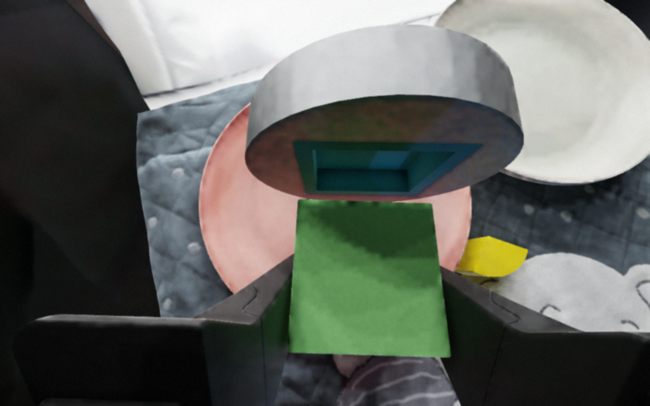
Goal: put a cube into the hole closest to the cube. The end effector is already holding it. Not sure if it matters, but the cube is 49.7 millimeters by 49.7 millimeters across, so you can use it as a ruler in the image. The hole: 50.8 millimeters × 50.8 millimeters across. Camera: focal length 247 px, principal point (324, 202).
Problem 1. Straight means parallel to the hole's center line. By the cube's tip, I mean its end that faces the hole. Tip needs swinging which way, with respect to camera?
Toward the camera.

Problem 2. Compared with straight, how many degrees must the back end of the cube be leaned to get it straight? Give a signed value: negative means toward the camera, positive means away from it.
+6°

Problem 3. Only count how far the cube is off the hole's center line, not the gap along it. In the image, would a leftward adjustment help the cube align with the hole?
No

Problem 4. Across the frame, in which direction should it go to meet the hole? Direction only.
right

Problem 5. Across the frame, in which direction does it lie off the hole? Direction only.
left

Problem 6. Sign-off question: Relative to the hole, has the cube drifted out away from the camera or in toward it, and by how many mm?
Out away from the camera, 6.2 mm
